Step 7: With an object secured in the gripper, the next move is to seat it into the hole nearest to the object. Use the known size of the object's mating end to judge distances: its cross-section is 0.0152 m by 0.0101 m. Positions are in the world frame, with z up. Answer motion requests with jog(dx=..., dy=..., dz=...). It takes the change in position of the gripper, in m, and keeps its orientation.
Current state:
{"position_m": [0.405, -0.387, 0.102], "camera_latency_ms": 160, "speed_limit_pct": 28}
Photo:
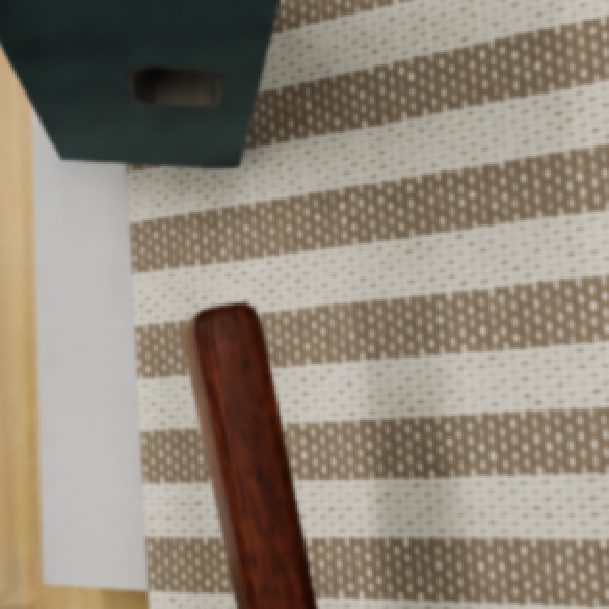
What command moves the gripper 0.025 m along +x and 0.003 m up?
jog(dx=0.025, dy=0.000, dz=0.003)
